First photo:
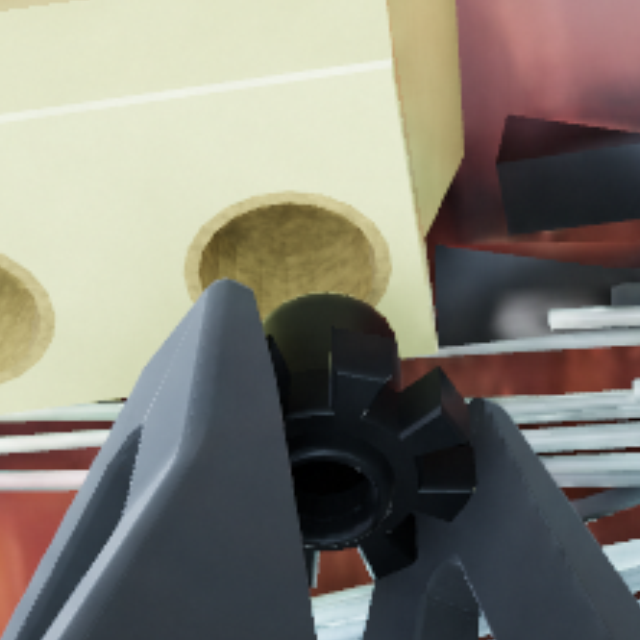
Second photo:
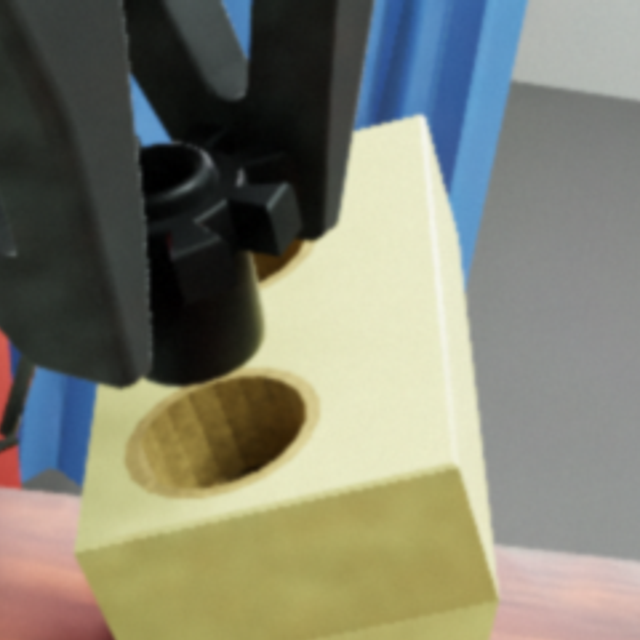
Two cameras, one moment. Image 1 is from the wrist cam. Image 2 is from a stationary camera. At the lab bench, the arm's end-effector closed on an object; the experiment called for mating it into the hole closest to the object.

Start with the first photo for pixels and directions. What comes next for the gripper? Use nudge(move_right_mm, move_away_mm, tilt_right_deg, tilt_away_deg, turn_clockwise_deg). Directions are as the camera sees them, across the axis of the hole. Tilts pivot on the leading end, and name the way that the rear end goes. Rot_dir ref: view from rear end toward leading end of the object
nudge(-3.3, 2.3, 2, 4, 0)
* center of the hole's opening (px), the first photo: (288, 270)
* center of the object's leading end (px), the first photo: (324, 343)
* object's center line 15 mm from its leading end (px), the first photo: (323, 459)
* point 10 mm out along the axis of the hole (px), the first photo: (289, 342)
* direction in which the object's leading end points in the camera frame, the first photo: [-0.04, -0.49, 0.87]
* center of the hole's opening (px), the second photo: (221, 430)
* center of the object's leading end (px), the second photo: (199, 350)
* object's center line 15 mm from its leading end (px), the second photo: (161, 218)
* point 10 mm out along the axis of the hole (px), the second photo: (191, 354)
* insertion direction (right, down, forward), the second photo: [0.26, 0.75, 0.61]
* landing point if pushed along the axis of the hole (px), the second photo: (237, 448)
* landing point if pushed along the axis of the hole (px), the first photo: (320, 252)
